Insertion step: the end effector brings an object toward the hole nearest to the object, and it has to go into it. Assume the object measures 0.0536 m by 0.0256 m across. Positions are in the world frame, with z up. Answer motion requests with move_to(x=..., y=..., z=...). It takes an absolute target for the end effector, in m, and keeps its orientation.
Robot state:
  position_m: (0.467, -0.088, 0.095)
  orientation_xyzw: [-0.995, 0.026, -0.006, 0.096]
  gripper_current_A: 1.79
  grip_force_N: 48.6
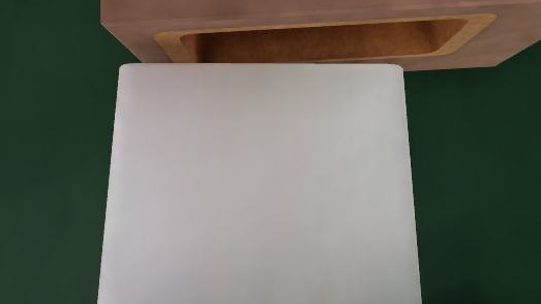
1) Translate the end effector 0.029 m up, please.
move_to(x=0.467, y=-0.088, z=0.124)
